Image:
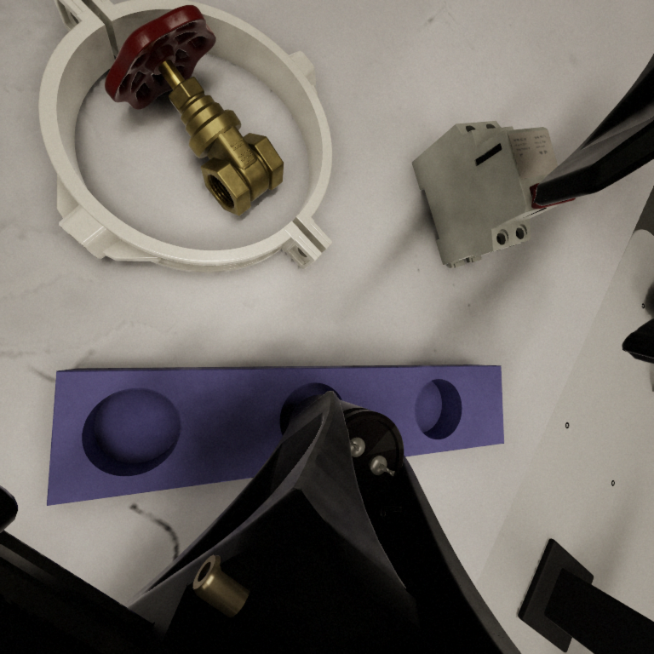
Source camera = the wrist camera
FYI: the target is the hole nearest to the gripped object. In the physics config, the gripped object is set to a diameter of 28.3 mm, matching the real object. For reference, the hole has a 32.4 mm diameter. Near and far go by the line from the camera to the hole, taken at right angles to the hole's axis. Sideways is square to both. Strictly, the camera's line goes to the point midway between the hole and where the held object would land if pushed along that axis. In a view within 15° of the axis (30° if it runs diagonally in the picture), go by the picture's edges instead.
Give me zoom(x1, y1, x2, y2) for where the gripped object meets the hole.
zoom(260, 330, 420, 490)
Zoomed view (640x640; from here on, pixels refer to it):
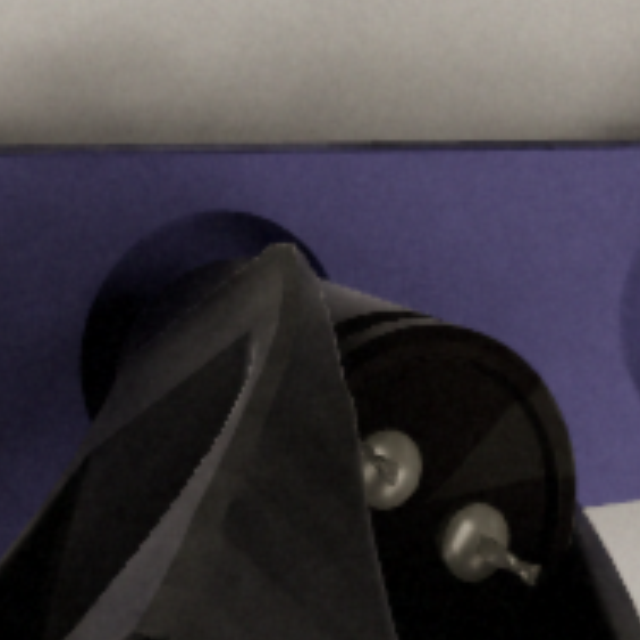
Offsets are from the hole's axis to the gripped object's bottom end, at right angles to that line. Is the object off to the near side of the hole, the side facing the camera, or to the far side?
far
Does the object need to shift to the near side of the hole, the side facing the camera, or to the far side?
near
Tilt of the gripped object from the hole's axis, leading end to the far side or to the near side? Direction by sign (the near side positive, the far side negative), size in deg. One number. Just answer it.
-1
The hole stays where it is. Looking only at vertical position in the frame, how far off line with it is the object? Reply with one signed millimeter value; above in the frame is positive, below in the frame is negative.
-2.0 mm
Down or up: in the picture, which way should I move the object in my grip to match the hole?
up
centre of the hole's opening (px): (217, 353)
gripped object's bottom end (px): (231, 381)
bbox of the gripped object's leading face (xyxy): [111, 256, 343, 509]
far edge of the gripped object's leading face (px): (329, 434)
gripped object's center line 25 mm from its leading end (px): (315, 433)
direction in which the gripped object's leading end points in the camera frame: [-0.36, 0.08, 0.93]
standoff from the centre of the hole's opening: 0.3 mm
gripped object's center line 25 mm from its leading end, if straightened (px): (321, 432)
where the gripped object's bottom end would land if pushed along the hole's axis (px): (230, 380)
